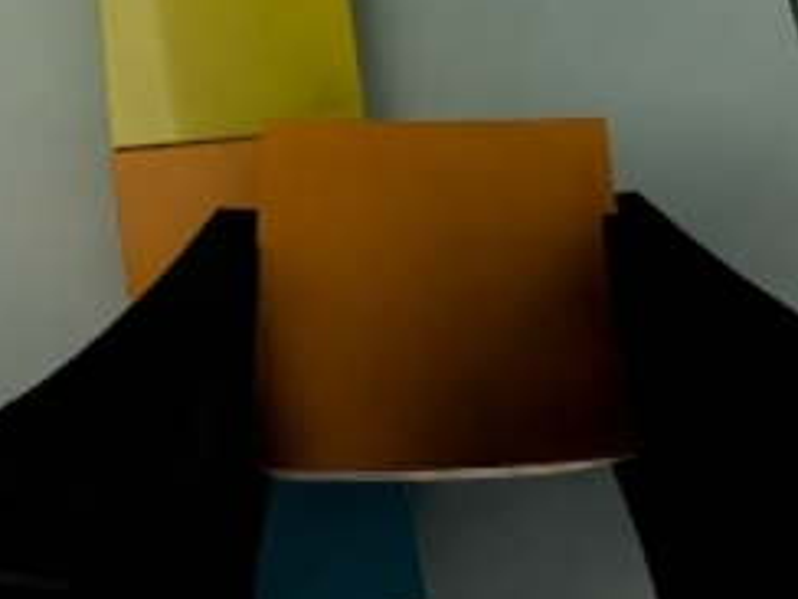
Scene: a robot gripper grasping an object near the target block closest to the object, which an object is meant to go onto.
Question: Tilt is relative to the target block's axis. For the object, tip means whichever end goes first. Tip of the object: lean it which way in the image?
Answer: Left
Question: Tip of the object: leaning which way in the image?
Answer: Right
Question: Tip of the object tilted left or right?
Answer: Right
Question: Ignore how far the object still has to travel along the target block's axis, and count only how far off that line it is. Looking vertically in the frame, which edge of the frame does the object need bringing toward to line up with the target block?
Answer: The top edge
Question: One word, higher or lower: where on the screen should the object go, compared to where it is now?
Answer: higher
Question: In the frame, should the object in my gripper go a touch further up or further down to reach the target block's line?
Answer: up
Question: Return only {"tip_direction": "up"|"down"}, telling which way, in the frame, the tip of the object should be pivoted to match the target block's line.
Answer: {"tip_direction": "up"}
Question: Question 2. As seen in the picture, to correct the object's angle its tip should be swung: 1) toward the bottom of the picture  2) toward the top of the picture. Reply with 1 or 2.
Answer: 2
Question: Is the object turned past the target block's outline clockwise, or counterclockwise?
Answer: clockwise
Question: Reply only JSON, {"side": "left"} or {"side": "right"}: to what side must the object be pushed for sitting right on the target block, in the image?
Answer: {"side": "left"}
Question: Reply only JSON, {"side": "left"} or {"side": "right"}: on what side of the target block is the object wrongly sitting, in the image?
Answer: {"side": "right"}
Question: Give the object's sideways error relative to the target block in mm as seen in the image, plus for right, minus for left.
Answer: +23.5 mm
